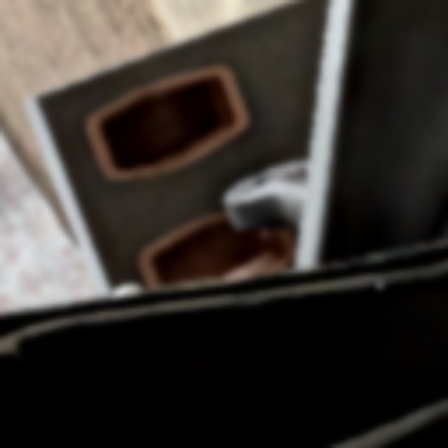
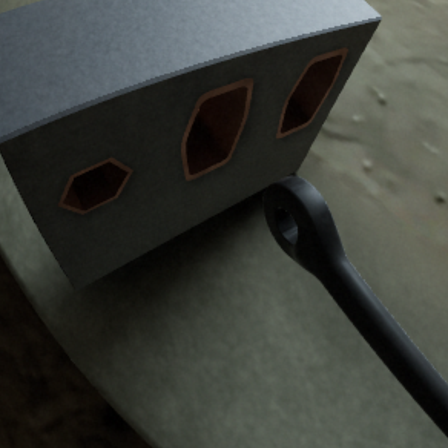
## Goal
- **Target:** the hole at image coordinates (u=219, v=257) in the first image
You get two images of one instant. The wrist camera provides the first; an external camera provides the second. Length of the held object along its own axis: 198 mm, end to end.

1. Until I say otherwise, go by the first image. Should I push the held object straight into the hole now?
Not yet. Tilt the held object's back end 3° left, pivoting on its leading end. Shift the held object 5.4 mm left and 12.2 mm down in the image. Then push it straight in.
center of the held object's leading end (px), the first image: [265, 190]
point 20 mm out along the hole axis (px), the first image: [245, 266]
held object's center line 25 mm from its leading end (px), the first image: [314, 198]
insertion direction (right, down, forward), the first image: [-0.33, 0.05, 0.94]
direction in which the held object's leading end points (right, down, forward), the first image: [-0.38, 0.03, 0.92]
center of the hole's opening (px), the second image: [214, 134]
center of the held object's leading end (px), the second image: [273, 184]
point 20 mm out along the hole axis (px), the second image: [274, 215]
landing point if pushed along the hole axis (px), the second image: [243, 145]
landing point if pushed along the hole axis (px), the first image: [249, 188]
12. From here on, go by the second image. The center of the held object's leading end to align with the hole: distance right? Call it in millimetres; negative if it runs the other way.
-3.6
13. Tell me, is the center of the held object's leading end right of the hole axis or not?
yes
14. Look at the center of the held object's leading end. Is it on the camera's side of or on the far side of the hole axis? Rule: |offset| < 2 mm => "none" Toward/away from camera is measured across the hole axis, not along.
far side
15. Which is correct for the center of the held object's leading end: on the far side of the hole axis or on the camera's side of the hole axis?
far side
